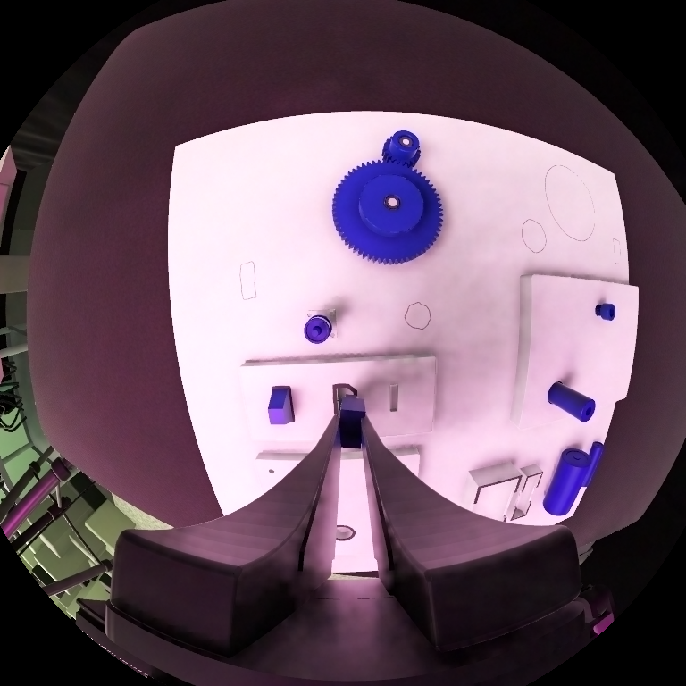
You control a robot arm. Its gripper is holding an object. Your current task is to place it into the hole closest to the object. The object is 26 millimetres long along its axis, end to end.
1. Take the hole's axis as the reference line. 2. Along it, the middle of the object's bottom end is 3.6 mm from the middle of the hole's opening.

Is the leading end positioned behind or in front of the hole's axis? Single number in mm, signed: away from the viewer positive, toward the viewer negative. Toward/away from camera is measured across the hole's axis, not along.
+2.2

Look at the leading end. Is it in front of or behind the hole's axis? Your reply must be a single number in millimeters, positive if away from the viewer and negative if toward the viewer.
+2.2

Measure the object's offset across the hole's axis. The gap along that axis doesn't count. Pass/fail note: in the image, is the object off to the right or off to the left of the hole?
Off to the right

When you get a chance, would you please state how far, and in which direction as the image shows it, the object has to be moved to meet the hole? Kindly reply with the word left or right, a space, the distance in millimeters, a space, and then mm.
left 3.1 mm
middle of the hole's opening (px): (345, 402)
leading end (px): (351, 408)
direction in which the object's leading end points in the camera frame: [0.03, -0.17, 0.98]
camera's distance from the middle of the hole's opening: 15.7 cm
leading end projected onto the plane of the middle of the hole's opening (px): (350, 405)
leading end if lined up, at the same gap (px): (345, 404)
